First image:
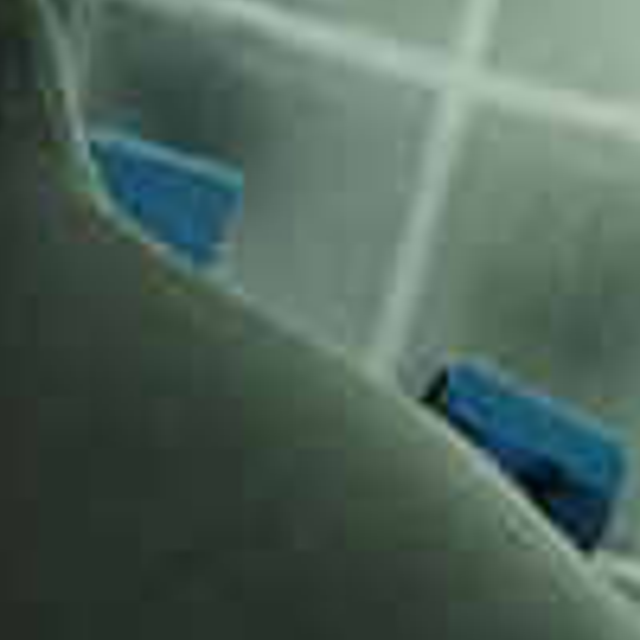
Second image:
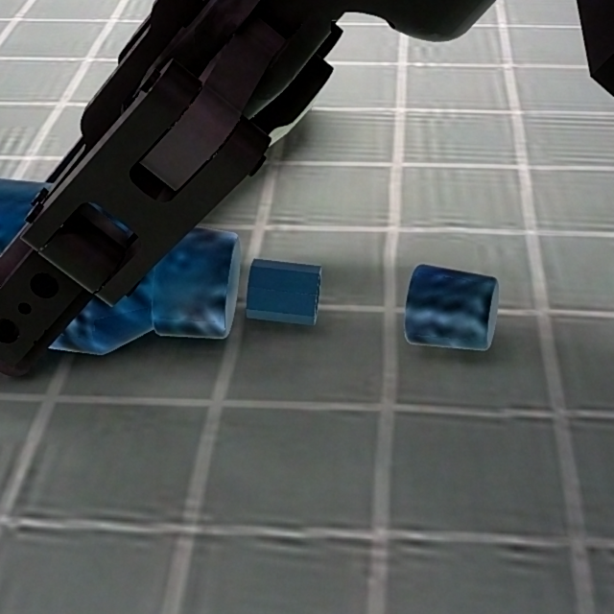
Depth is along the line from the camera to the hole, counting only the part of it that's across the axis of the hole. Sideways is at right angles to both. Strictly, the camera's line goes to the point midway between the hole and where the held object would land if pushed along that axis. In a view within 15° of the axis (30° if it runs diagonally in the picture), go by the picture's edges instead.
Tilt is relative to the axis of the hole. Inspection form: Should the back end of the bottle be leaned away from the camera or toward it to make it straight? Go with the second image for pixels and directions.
The back end should be leaned 10.2° away from the camera.

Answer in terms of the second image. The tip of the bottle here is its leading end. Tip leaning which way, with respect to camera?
Away from the camera.

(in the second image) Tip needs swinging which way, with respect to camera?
Toward the camera.

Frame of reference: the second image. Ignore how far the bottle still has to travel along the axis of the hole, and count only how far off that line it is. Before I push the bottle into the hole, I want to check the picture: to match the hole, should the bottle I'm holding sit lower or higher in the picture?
higher

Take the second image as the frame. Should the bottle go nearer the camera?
Yes

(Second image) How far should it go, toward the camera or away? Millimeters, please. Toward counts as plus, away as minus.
+9 mm
